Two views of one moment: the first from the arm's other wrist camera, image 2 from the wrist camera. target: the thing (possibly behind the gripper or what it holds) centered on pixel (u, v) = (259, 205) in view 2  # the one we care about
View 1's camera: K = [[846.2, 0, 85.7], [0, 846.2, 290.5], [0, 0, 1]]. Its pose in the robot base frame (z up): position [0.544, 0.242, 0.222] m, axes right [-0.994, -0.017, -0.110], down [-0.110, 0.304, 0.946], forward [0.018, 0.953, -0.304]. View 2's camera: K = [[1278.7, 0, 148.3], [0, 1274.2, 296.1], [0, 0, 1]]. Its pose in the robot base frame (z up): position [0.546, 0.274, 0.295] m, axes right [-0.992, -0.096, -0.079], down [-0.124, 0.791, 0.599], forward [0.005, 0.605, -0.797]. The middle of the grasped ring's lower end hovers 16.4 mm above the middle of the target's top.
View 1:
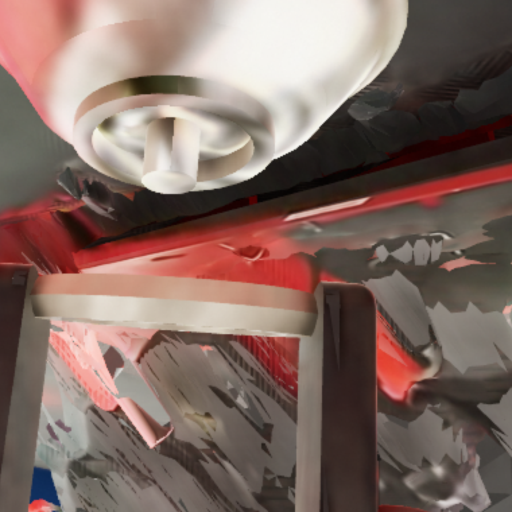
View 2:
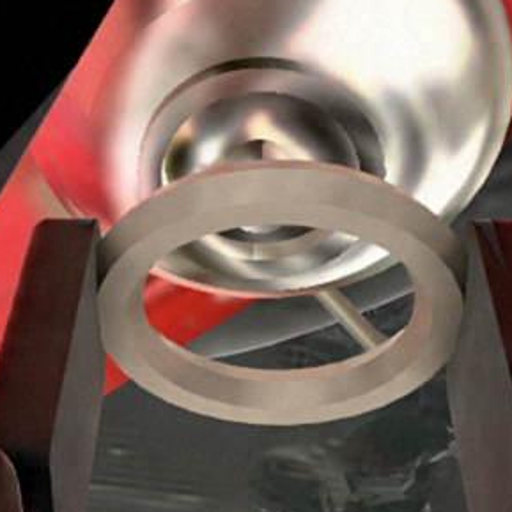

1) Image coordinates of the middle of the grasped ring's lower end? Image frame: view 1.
(173, 288)
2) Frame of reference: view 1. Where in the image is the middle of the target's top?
(168, 182)
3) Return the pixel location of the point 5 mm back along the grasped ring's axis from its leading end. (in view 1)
(171, 323)
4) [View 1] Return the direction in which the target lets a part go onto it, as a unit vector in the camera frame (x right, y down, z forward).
[0.11, -0.95, 0.30]
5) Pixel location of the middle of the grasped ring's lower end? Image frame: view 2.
(277, 284)
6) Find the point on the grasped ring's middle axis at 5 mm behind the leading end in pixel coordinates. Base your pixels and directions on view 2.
(277, 321)
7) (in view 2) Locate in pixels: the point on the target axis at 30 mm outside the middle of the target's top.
(256, 368)
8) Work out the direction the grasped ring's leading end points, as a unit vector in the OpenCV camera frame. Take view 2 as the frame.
[0.06, -0.78, 0.62]
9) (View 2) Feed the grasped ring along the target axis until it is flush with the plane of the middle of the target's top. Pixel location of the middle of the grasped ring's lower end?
(277, 202)
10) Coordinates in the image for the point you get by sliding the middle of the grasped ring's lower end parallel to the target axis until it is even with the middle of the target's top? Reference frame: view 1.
(182, 181)
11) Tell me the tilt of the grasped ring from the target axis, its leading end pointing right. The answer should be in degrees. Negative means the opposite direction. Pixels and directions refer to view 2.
0
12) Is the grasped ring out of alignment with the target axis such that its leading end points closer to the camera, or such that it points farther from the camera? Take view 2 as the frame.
closer
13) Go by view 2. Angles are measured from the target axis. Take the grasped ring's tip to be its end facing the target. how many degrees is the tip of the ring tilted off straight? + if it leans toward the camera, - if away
+15°
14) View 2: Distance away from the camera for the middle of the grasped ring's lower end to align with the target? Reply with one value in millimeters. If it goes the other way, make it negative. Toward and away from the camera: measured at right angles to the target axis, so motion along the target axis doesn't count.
0.4
